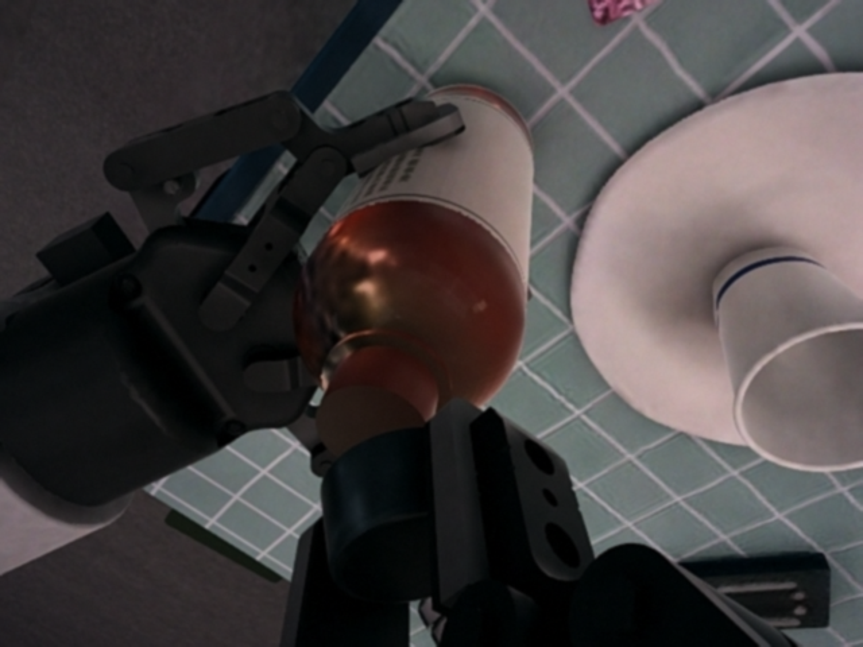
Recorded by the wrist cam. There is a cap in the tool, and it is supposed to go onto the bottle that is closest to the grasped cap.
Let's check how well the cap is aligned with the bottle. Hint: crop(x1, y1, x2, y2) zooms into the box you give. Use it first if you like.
crop(260, 260, 640, 640)
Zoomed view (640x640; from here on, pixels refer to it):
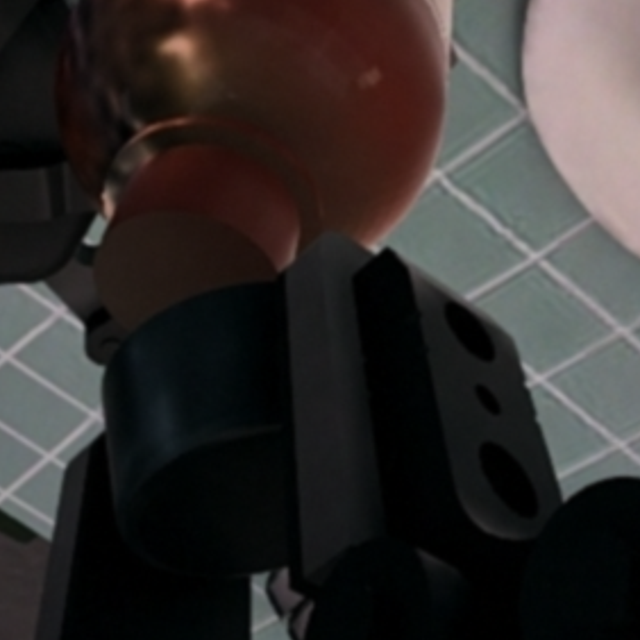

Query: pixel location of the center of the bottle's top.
(187, 287)

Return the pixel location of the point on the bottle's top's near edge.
(206, 215)

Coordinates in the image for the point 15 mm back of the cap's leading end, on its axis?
(267, 495)

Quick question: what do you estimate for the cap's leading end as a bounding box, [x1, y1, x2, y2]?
[100, 279, 373, 450]

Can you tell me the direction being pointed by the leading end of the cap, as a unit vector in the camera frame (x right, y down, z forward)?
[-0.21, -0.64, 0.74]

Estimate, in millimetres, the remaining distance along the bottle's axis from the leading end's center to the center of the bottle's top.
17 mm

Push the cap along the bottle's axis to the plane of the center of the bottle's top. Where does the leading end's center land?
(266, 268)

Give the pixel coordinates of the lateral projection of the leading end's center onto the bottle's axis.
(152, 389)

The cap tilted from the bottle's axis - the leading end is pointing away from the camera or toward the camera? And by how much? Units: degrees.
Toward, 3°

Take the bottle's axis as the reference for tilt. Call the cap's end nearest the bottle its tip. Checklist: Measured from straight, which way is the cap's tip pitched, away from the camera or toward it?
The tip is pitched 3° toward the camera.

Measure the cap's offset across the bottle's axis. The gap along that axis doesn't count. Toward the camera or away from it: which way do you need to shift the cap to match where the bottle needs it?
Away

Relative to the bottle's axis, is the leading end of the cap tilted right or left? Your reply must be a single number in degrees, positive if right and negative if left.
-22

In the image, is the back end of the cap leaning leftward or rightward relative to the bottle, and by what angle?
Rightward, 22°
